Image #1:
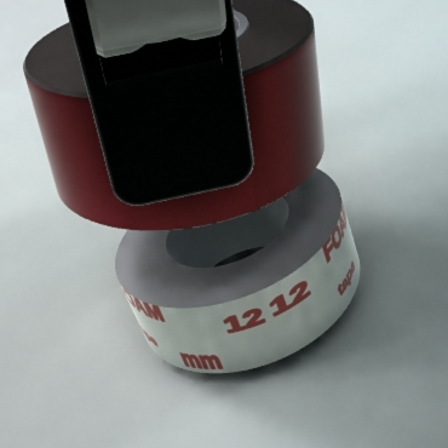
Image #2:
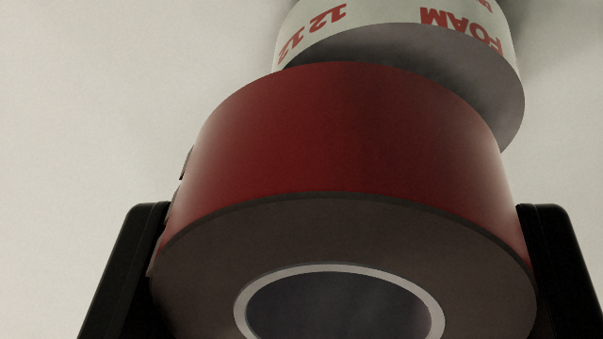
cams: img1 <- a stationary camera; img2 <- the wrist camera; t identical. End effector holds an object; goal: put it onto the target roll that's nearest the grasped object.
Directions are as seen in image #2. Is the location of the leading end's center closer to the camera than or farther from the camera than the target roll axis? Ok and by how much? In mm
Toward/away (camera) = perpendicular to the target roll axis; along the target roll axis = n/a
Farther, 2 mm
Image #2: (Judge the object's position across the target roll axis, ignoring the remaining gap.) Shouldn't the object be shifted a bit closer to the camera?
Yes
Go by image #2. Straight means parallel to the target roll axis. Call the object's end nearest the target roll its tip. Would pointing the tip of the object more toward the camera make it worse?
No
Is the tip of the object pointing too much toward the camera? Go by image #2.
No
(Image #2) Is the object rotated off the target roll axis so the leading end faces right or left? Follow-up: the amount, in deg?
Left, 0.8°
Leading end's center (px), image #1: (191, 153)
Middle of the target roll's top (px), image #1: (226, 225)
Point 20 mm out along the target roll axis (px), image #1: (194, 138)
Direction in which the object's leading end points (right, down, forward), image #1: [0.11, 0.89, 0.44]
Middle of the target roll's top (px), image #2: (390, 124)
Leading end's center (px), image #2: (340, 189)
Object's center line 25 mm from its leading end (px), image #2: (335, 320)
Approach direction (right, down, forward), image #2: [0.08, -0.81, 0.58]
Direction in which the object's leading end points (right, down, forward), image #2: [0.08, -0.70, 0.70]
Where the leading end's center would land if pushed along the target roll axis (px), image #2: (343, 132)
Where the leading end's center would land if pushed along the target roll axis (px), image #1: (211, 206)
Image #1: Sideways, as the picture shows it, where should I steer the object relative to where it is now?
Further right
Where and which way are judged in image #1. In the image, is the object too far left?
Yes
